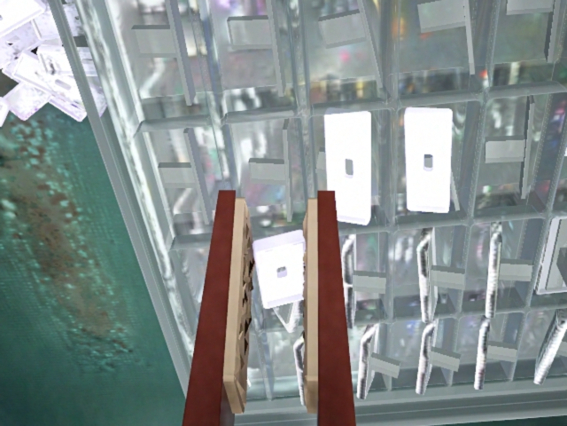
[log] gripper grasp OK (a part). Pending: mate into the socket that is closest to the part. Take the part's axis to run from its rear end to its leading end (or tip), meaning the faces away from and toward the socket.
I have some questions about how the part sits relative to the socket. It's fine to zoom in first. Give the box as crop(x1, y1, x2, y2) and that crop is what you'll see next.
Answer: crop(120, 50, 440, 370)
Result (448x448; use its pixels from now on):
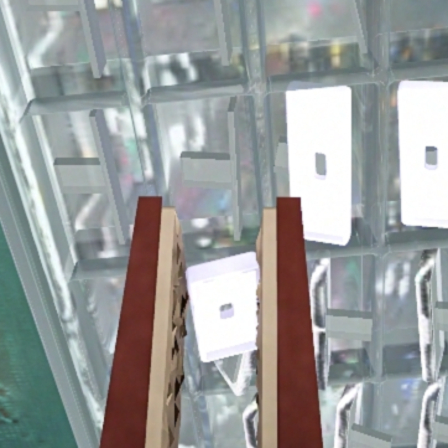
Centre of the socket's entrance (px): (208, 186)
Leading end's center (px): (224, 303)
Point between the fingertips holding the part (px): (222, 241)
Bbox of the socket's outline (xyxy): [139, 95, 268, 265]
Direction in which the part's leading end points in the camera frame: [-0.25, -0.85, 0.47]
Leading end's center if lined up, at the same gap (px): (210, 295)
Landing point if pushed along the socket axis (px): (221, 194)
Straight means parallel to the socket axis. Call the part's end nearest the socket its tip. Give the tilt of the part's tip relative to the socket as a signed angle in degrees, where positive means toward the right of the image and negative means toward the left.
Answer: -12.7°
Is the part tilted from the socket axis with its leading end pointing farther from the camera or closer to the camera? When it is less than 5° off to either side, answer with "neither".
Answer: Closer
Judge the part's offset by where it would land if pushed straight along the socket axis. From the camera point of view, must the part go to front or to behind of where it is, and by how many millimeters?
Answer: To front, 2.1 mm
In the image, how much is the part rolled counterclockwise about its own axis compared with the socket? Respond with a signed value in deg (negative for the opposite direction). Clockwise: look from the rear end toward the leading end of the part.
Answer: -0.8
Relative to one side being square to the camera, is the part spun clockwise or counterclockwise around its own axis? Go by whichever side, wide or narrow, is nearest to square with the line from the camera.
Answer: Clockwise
